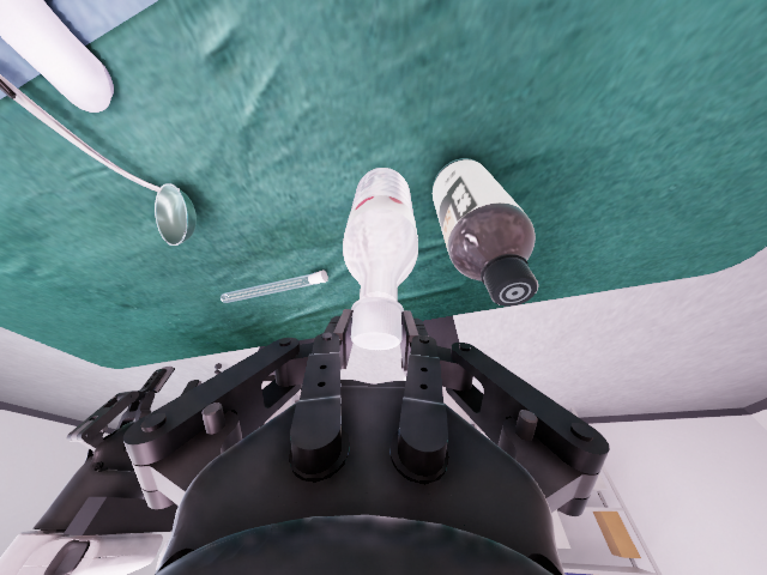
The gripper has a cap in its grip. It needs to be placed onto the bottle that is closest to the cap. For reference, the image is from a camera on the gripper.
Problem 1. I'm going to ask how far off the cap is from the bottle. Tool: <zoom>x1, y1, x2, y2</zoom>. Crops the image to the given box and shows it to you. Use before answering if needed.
<zoom>320, 270, 440, 390</zoom>
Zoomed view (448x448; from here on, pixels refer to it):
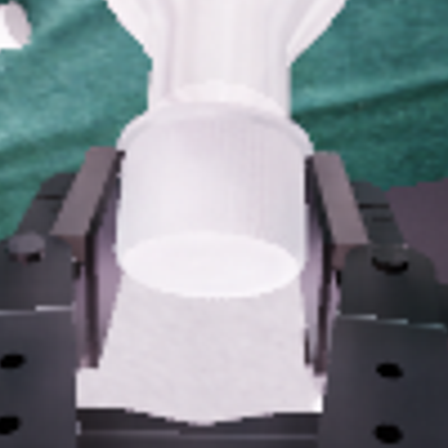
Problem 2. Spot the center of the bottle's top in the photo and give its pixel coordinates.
(217, 131)
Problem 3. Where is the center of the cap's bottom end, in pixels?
(215, 151)
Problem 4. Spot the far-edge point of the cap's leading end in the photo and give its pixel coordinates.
(213, 194)
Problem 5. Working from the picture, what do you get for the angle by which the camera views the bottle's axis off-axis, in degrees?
49°
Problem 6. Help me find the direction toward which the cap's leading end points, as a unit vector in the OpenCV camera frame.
[0.02, -0.82, 0.57]
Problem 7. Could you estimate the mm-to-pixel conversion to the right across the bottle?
5.4
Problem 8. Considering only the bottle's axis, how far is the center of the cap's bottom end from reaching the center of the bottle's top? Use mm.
5.3 mm
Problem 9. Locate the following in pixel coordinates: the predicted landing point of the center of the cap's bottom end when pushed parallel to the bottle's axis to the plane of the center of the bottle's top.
(216, 129)
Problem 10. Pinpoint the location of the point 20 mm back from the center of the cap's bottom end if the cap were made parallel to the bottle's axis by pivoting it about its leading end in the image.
(211, 246)
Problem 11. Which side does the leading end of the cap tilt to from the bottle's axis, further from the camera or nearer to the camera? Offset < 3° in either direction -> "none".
nearer
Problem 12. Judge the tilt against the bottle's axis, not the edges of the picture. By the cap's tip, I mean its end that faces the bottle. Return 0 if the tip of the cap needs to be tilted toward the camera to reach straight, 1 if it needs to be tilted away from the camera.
1
